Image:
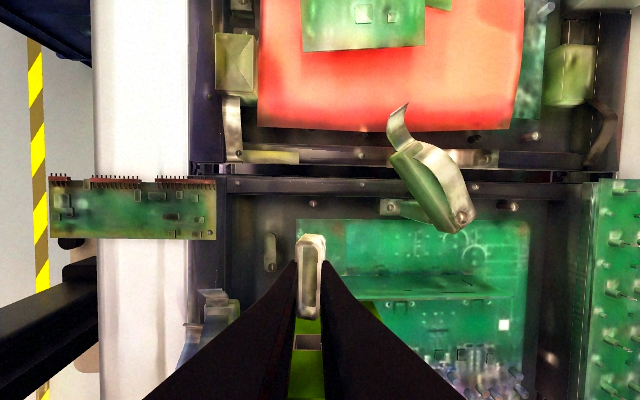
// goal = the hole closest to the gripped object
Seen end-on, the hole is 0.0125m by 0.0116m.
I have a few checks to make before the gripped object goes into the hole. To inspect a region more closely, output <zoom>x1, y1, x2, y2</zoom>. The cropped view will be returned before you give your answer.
<zoom>200, 180, 420, 400</zoom>
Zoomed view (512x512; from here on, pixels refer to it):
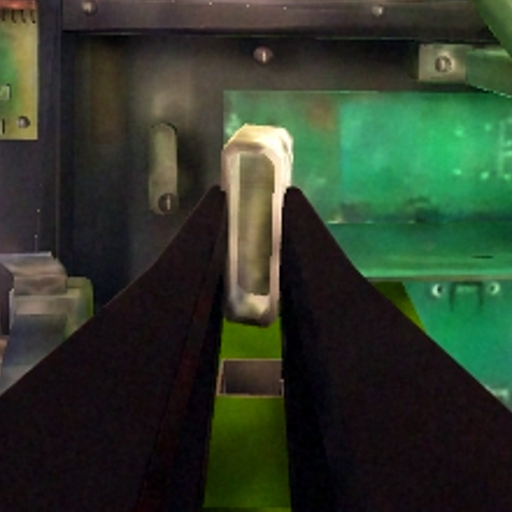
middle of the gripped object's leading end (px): (253, 308)
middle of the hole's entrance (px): (252, 376)
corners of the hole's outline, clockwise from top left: (224, 359), (283, 360), (284, 395), (219, 394)
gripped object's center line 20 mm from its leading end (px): (256, 213)
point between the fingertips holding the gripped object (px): (254, 211)
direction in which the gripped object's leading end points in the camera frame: [-0.04, 0.98, 0.20]
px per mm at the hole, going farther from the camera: 3.0
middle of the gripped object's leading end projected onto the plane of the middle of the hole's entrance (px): (251, 389)
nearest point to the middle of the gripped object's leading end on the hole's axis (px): (254, 298)
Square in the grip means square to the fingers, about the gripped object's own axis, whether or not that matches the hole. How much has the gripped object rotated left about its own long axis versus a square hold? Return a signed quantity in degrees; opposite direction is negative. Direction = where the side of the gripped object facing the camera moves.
12.6
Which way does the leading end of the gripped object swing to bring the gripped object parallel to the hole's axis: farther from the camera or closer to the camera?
closer
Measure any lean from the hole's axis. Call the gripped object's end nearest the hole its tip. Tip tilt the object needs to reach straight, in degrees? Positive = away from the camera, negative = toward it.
-8.5°
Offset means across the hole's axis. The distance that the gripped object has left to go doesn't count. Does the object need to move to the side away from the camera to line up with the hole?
Yes
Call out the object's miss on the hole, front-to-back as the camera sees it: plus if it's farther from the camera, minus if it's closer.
-4.2 mm
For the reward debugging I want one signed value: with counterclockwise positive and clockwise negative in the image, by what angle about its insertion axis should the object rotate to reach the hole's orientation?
11.1°
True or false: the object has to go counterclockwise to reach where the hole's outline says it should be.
True.
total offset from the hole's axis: 4.2 mm
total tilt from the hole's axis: 8.5°
